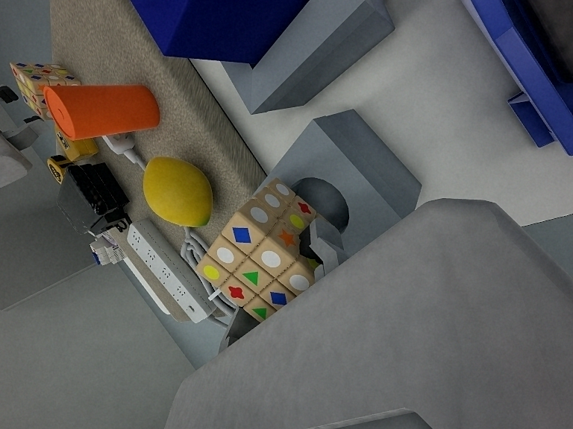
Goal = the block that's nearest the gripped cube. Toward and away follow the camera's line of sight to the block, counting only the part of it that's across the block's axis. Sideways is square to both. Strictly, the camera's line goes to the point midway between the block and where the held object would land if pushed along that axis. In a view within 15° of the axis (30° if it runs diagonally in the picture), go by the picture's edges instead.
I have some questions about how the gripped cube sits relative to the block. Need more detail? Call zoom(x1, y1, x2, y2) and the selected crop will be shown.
zoom(120, 0, 440, 320)
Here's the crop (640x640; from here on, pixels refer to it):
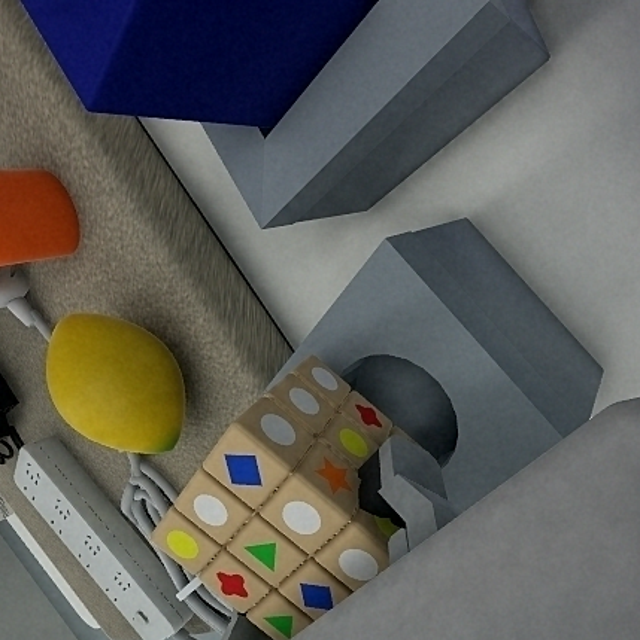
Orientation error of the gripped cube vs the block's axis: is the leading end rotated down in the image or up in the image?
Up
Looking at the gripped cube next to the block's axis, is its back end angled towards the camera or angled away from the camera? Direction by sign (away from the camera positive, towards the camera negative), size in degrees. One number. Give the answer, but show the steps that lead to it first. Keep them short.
If it were straight, the gripped cube would be seen about 45° from end-on
It's seen about 35° from end-on
Its back end leans 45 - 35 = 10° towards the camera, so its leading end points away from the camera
So: -10
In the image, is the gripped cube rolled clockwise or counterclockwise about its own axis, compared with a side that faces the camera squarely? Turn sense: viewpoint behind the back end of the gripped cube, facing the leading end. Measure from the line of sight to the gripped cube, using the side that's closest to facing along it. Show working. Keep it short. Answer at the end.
Across its leading end, its midline runs from [270, 405] to [384, 500]
Square to the camera, that would run from [265, 413] to [391, 493]
So it's rolled about 9° clockwise
So: Clockwise
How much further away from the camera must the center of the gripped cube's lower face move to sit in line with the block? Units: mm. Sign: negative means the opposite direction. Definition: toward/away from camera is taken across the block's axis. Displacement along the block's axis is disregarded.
-19.1
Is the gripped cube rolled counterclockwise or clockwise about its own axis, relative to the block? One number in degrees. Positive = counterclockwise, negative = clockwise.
4
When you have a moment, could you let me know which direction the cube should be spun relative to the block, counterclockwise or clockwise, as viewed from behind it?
Clockwise
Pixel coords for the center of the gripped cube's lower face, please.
[328, 453]
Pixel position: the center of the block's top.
[389, 421]
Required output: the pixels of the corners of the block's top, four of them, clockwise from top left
[385, 236], [581, 459], [392, 552], [258, 395]
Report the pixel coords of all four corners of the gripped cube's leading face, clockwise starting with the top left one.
[312, 351], [436, 457], [341, 537], [235, 450]
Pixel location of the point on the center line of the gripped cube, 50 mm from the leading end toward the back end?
[275, 537]
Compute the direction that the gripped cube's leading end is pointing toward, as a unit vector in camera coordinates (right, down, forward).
[0.30, -0.44, 0.85]
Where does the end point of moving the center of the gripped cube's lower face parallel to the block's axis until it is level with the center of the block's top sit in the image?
[350, 434]
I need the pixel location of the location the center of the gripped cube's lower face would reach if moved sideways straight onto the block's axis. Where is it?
[368, 441]
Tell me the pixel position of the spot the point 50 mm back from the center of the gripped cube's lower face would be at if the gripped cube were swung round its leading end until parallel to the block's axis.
[239, 530]
